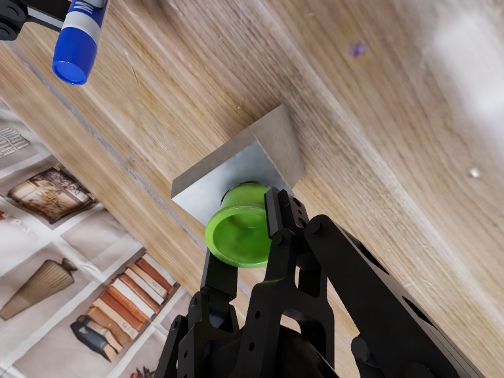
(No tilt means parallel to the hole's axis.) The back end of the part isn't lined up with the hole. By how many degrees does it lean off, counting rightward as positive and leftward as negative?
-14°
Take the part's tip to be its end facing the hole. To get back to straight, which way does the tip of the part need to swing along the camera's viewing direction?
Toward the camera
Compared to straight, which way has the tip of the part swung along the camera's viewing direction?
Away from the camera
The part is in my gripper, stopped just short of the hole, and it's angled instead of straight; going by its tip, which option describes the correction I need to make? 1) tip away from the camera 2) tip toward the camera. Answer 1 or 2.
2
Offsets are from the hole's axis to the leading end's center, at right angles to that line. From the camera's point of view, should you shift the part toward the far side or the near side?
The far side
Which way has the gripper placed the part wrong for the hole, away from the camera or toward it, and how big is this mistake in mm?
Toward the camera, 5.7 mm.
